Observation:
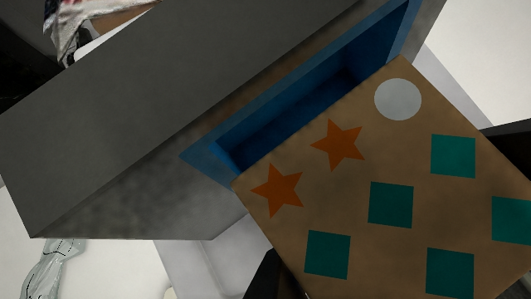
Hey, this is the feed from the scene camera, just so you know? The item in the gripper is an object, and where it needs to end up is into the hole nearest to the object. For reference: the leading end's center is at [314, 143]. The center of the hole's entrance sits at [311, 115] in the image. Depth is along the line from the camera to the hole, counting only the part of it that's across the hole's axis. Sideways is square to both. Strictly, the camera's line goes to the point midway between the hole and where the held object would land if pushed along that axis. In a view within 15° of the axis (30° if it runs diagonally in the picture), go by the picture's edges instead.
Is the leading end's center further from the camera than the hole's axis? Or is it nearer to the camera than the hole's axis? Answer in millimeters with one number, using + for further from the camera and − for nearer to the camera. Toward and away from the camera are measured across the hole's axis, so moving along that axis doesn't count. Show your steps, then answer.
Leading end at [314, 143], hole at [311, 115]
Gap along the axis ≈ 5.2 mm
Pushed straight in, it lands at [305, 132]
Its miss has a component of 8.8 px further from the camera
Scale that way ≈ 0.8 px/mm
Offset = 8.8 / 0.8 = 11.0 mm
=> +11.0
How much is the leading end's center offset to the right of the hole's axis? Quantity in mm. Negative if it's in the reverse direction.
-5.0
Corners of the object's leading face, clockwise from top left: [225, 180], [400, 49], [368, 121], [259, 203]
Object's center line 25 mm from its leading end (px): [362, 202]
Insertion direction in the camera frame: [-0.58, -0.76, 0.28]
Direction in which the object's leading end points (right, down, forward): [-0.58, -0.76, 0.28]
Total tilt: 0 degrees
